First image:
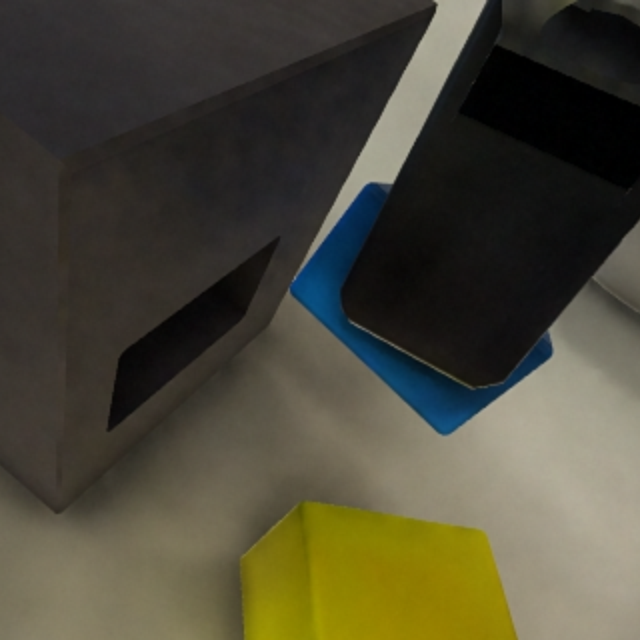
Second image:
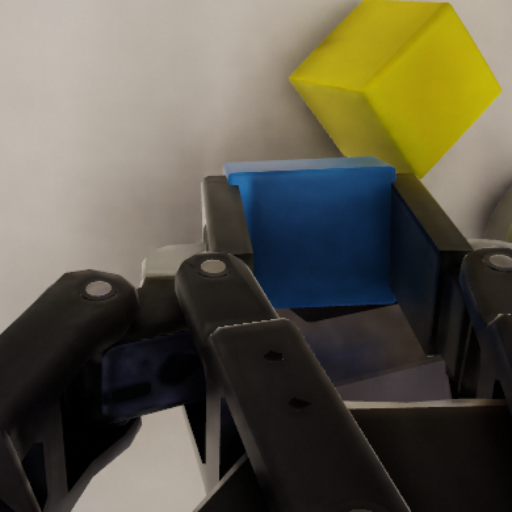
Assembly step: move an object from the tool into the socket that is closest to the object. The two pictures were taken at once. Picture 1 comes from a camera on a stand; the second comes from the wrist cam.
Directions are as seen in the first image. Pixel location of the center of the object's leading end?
(356, 229)

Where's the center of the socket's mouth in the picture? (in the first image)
(196, 332)

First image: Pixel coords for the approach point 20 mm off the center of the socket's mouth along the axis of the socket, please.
(294, 412)

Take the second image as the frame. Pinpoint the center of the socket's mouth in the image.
(356, 293)

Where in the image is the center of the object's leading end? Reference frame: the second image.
(308, 296)

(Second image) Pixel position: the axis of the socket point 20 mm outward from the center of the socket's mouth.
(355, 217)

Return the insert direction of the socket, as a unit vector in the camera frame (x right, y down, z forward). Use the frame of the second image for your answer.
[0.05, 0.98, 0.19]

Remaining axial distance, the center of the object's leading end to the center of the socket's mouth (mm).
9 mm

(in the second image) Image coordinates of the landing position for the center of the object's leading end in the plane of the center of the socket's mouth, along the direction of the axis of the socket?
(308, 336)

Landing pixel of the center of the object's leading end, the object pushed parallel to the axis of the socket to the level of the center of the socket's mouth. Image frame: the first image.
(308, 192)

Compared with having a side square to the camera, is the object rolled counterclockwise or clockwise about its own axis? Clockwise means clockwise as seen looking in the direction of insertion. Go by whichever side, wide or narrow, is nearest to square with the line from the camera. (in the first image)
Counterclockwise

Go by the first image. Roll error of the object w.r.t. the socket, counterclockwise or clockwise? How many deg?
19 deg clockwise

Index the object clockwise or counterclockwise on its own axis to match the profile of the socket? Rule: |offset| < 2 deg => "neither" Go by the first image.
Counterclockwise

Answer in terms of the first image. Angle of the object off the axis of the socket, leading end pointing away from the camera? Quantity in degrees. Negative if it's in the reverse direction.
-1

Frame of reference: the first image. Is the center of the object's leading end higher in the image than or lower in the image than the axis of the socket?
Higher

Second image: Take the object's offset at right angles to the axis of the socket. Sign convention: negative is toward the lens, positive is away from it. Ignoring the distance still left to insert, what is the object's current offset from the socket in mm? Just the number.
-25

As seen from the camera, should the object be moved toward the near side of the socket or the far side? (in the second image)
far
